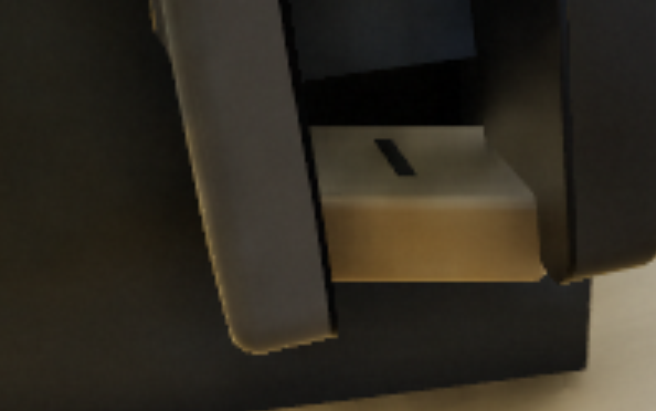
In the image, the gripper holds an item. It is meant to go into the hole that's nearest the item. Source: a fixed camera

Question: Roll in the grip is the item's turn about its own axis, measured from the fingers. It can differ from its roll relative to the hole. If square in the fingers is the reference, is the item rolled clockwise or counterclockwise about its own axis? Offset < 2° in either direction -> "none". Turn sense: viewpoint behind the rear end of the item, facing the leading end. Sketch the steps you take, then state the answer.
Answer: Across its leading end, its midline runs from (248, 163) to (486, 163)
Square in the fingers, that would run from (250, 192) to (487, 134)
So it's rolled about 14° clockwise
=> clockwise
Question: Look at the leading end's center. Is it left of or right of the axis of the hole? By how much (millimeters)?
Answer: right, 0.5 mm
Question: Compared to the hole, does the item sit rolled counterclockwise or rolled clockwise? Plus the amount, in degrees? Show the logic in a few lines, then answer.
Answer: Across its leading end, its midline runs from (248, 163) to (486, 163)
Matched to the hole, that would run from (248, 180) to (488, 146)
So it's rolled about 8° clockwise
=> clockwise, 8°
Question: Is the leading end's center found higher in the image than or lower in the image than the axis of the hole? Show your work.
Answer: Leading end at (367, 163), hole at (360, 126)
Gap along the axis ≈ 2.1 mm
Pushed straight in, it lands at (363, 157)
Its miss has a component of 31.3 px down in the image
Scale that way ≈ 12.99 px/mm
Offset = 31.3 / 12.99 = 2.4 mm
=> lower
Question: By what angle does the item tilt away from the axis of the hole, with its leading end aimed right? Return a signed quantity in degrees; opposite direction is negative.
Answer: -1
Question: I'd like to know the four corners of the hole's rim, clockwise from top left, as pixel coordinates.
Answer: (224, 92), (494, 52), (493, 160), (233, 196)
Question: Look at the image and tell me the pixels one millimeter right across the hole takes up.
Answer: 12.5
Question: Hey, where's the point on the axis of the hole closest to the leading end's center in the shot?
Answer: (364, 132)
